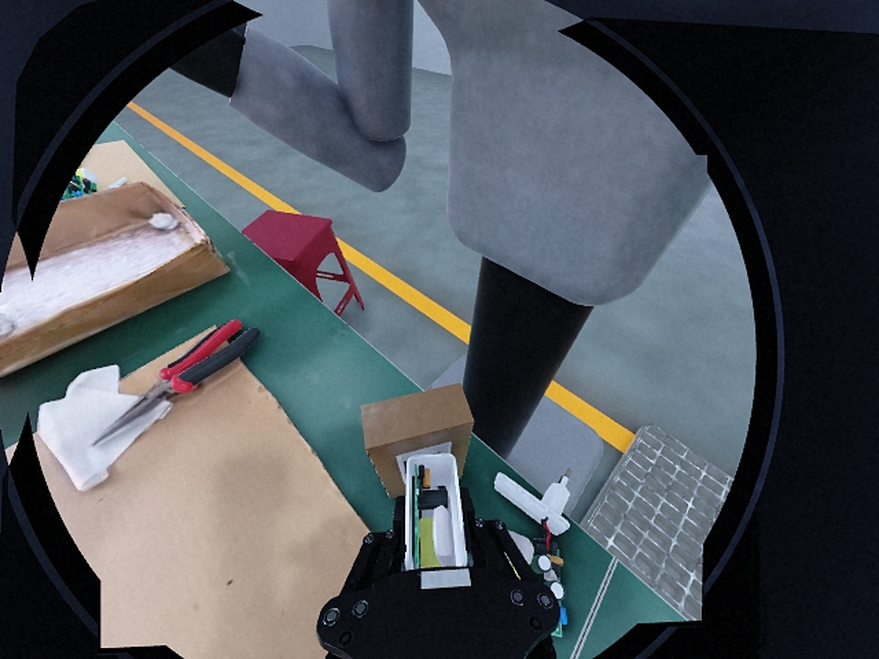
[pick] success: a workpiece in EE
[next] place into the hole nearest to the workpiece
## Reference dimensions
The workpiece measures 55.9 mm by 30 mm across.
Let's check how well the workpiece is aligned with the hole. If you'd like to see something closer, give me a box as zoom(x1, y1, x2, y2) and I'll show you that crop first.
zoom(320, 410, 510, 600)
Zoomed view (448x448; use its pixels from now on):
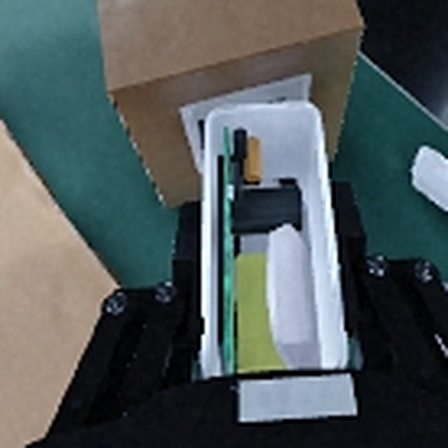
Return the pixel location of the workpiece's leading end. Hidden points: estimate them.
(262, 154)
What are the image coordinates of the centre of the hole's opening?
(249, 128)
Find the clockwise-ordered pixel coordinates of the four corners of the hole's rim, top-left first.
(188, 110), (303, 79), (297, 143), (204, 169)
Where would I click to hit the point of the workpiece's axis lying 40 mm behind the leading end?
(270, 318)
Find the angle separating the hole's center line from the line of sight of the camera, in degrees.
73 deg
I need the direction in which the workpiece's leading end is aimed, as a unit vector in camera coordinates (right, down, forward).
[-0.07, -0.62, 0.78]
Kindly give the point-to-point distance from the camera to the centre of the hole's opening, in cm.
22.9 cm
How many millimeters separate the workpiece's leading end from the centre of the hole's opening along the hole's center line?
7.8 mm
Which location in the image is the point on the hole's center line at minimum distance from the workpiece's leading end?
(255, 156)
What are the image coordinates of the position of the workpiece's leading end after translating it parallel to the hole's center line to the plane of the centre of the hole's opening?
(256, 126)
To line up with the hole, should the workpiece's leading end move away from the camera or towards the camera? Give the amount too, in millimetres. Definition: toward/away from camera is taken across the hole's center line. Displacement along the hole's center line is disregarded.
Hard to tell from this view: probably between 4.0 mm towards and 9.0 mm away. I'd look again from closer, or from another side.
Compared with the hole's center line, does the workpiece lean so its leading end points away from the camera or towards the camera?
Away
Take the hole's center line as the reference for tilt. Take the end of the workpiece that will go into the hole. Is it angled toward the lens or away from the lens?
Away from the lens
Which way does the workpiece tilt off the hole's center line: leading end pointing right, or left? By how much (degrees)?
Right, 10 deg
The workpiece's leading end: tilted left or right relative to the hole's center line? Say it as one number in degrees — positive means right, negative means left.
+10
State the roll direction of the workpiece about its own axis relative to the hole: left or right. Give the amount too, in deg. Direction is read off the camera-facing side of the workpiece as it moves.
Right, 2 deg
